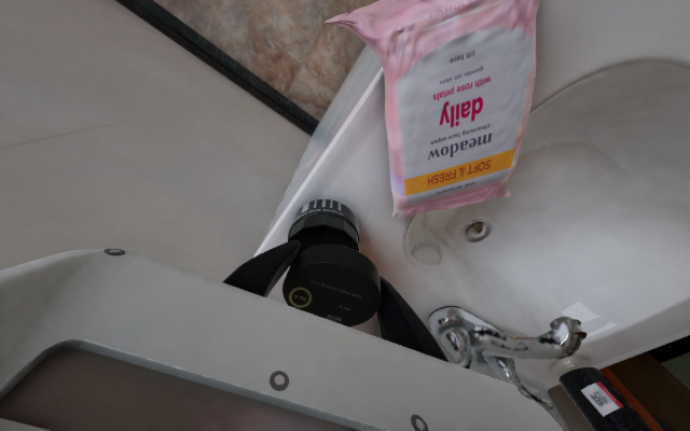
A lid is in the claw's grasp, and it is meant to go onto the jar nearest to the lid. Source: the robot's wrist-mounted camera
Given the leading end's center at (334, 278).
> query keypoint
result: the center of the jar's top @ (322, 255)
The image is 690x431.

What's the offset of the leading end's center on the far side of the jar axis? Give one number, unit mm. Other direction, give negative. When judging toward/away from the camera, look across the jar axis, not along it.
4.9
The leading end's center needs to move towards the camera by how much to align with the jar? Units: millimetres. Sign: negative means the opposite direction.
4.9
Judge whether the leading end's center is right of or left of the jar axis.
right
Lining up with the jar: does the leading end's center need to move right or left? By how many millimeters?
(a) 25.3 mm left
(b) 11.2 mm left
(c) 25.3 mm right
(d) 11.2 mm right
b
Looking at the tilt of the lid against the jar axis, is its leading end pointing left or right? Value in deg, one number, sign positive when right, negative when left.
6.6
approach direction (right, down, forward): [-0.02, -0.53, 0.85]
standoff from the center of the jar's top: 21.5 mm
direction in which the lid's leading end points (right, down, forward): [0.10, -0.52, 0.85]
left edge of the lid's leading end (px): (290, 272)
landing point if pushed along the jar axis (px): (334, 260)
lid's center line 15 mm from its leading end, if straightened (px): (333, 294)
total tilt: 6.7°
